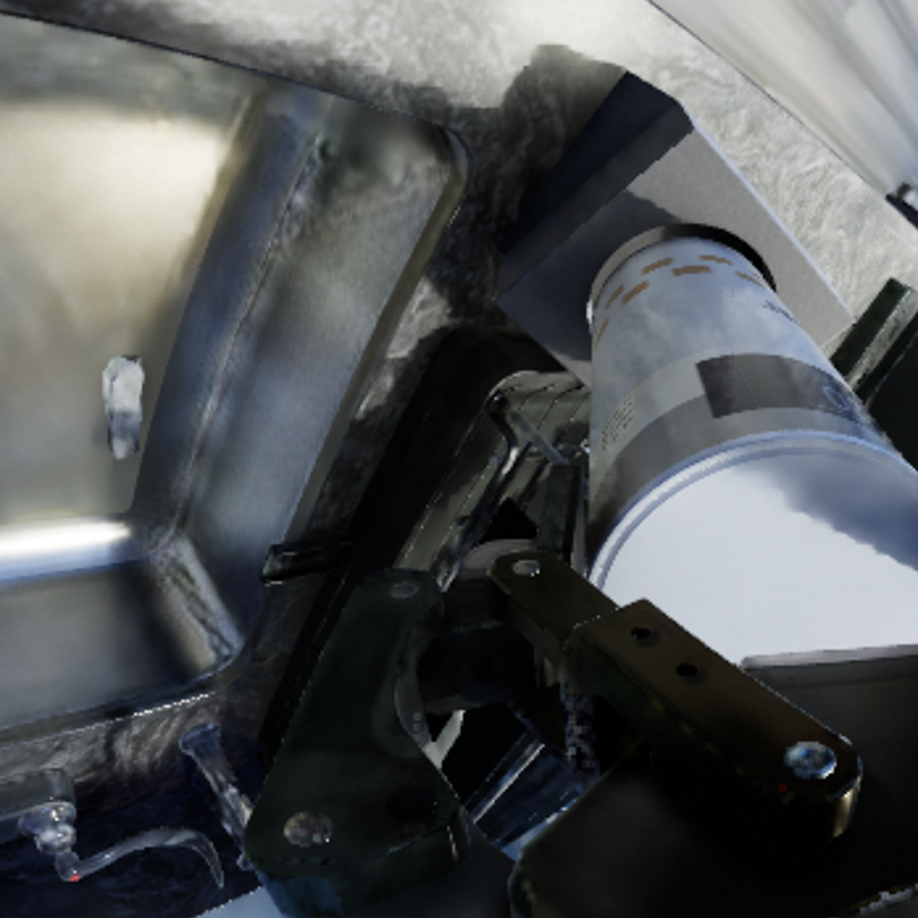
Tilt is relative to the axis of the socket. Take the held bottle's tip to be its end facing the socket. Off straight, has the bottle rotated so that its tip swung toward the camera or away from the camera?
Away from the camera
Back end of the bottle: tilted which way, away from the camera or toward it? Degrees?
Toward the camera, 9°
